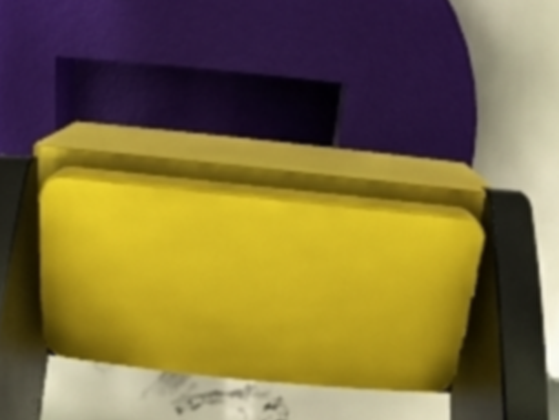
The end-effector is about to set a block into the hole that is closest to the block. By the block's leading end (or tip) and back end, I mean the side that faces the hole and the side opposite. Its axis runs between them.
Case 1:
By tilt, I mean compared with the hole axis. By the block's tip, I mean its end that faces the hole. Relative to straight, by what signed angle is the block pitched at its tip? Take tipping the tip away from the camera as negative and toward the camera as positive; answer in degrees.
-8.7°

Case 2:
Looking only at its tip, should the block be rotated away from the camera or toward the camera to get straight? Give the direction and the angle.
Toward the camera, 8.7°

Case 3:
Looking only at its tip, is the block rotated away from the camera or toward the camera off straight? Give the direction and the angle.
Away from the camera, 8.7°

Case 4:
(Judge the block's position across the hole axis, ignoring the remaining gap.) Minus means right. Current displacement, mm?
-17 mm

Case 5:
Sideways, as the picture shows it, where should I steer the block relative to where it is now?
Further left

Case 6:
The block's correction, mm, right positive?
-17 mm
